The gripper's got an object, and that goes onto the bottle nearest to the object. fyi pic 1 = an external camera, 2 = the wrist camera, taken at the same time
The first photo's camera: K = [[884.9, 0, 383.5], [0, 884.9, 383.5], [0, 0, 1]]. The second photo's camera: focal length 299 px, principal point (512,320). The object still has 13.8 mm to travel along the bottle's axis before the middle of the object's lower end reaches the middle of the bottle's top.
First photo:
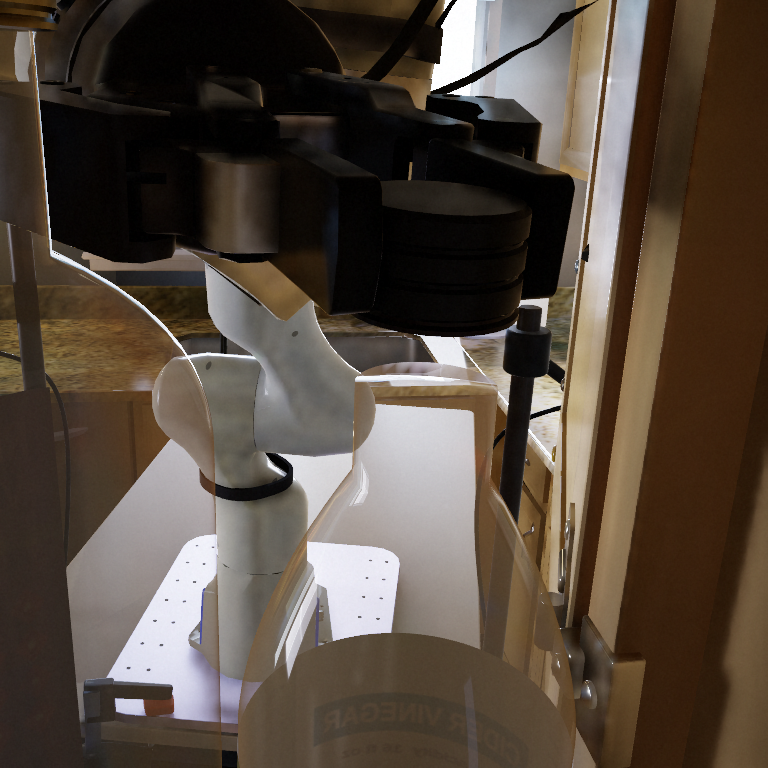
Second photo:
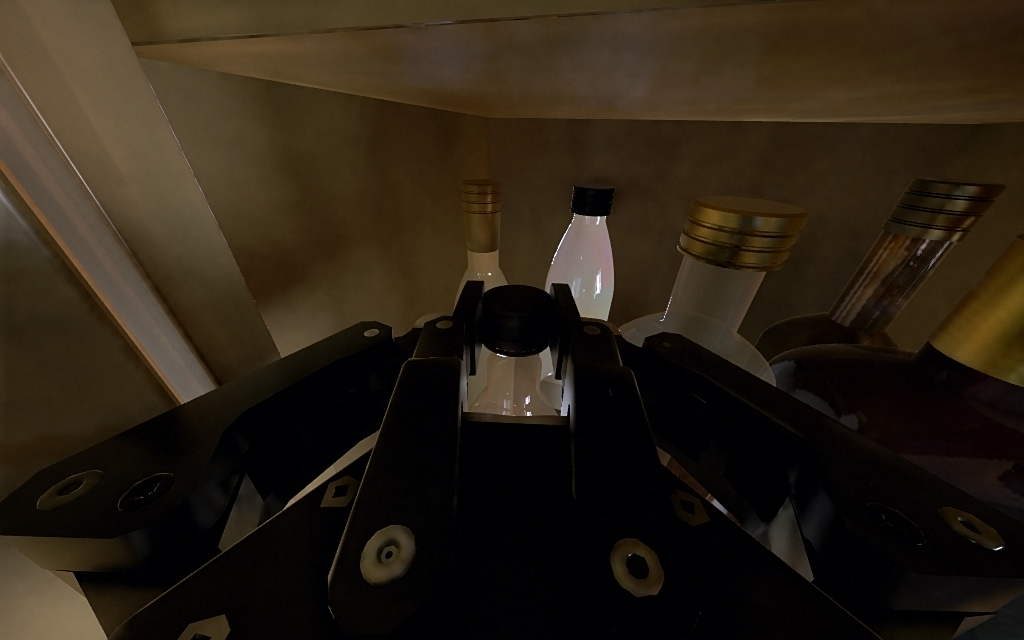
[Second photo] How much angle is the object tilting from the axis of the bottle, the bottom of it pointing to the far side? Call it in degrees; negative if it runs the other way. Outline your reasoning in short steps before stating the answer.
If it were straight, the object would be seen about 55° from end-on
It's seen about 59° from end-on
Its tail end leans 59 - 55 = 4° to the far side, so its bottom points to the near side
=> -4
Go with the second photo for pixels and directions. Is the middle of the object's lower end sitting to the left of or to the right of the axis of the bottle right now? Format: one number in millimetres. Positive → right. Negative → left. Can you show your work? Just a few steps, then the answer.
Bottom at (515,337), bottle at (514,362)
Gap along the axis ≈ 13.8 mm
Pushed straight on, it lands at (514,362)
Its miss has a component of 0.4 px right
Scale that way ≈ 2.21 px/mm
Offset = 0.4 / 2.21 = 0.2 mm
=> 0.2
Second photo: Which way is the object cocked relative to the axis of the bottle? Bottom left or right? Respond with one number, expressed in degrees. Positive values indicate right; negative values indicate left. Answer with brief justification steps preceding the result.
Bottom at (515,337)
10 mm back along its center line: (516,316)
If it were straight, that would be at (516,317)
The difference has a component of 0.0 px right
At about 2.42 px/mm, that's 0.0 / 2.42 = 0.0 mm
Its tail end leans asin(0.0 / 10) = 0° that way
=> 0
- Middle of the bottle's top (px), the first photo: (426,384)
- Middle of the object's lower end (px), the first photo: (430,307)
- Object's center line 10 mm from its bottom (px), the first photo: (435,250)
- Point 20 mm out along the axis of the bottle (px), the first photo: (433,271)
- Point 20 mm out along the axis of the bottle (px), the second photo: (515,325)
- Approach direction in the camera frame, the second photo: [-0.02, 0.85, 0.52]
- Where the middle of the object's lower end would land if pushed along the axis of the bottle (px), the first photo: (425,384)
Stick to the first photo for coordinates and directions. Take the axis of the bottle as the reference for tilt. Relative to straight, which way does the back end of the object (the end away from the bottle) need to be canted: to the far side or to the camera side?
Far side
